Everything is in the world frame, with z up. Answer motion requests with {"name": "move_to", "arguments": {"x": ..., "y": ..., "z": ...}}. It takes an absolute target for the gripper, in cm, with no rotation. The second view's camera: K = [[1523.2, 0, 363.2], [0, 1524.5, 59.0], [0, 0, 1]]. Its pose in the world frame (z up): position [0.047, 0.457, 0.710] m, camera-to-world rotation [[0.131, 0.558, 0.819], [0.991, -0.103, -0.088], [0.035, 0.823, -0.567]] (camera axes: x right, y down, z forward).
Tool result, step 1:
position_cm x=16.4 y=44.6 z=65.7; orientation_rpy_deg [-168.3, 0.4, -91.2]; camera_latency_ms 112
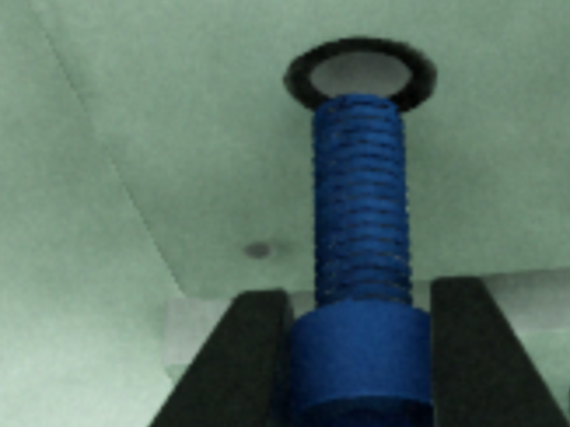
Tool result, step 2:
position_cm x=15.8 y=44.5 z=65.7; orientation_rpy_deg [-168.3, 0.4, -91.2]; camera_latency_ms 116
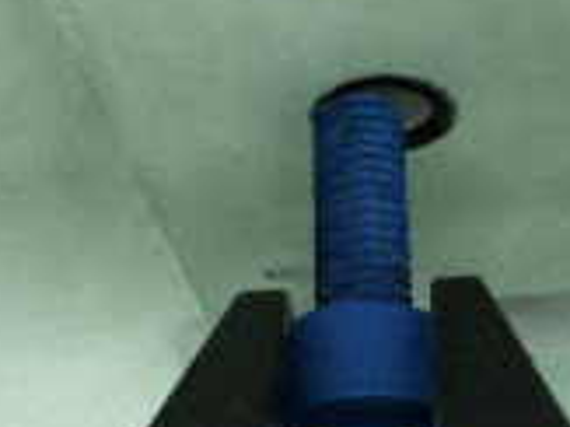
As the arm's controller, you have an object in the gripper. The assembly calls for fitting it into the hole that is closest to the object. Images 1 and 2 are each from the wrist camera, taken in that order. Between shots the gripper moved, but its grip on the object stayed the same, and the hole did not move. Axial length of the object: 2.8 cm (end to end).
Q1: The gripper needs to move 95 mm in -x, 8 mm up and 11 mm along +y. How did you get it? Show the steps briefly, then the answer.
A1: Now at x=15.8 y=44.5 z=65.7
Move by x=-9.5 y=1.1 z=0.8
x: 15.8 - 9.5 = 6.3
y: 44.5 + 1.1 = 45.6
z: 65.7 + 0.8 = 66.5
Answer: {"name": "move_to", "arguments": {"x": 6.3, "y": 45.6, "z": 66.5}}
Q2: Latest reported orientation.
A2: [-168.3, 0.4, -91.2]
